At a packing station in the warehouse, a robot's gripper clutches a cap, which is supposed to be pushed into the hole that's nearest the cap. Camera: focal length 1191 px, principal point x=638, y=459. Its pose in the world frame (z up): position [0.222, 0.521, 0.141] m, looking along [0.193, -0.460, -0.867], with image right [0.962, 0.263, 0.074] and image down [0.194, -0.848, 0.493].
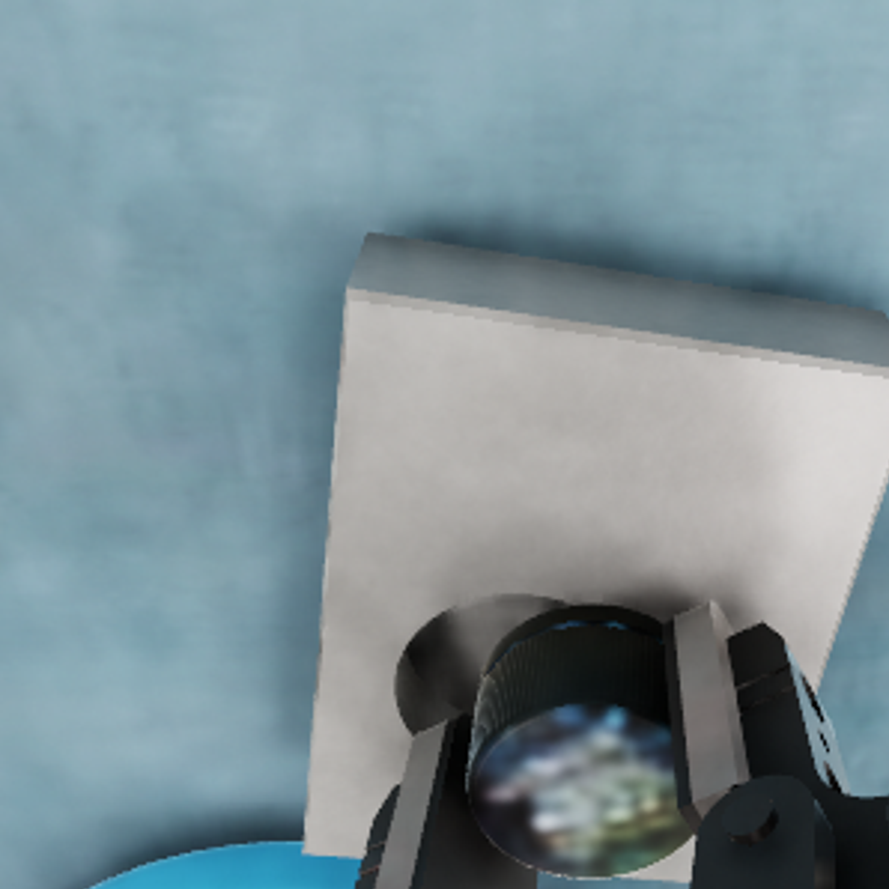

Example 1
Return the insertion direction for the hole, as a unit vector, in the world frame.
[0.00, 0.00, -1.00]
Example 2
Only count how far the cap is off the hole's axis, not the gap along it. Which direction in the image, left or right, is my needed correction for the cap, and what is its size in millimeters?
Left, 9.7 mm
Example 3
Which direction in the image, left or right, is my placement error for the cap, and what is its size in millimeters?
Right, 9.7 mm
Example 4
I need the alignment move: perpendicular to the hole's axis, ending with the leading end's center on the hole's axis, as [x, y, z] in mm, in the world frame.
[-9.4, -2.5, 0.0]
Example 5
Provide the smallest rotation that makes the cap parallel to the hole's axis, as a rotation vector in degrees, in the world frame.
[0, 1, 0]
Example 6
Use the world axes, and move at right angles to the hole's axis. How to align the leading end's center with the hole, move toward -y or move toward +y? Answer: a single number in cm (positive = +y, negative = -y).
-0.25
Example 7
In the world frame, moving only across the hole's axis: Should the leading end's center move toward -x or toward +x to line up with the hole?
-x
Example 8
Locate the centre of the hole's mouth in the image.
x=519, y=693
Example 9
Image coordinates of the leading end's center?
x=592, y=693
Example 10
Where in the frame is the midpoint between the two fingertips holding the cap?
x=599, y=749
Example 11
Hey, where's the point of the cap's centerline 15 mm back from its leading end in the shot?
x=596, y=774
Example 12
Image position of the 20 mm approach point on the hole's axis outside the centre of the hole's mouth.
x=517, y=805
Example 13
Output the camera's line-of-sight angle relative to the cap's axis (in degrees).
41°
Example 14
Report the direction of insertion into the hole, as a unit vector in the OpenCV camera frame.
[-0.07, -0.49, 0.87]
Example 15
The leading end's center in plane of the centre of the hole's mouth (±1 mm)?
yes
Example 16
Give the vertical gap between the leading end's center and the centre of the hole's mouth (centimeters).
0.05 cm
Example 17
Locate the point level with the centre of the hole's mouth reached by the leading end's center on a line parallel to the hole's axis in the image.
x=592, y=690
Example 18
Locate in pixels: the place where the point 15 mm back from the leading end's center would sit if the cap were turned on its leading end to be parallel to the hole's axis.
x=597, y=774
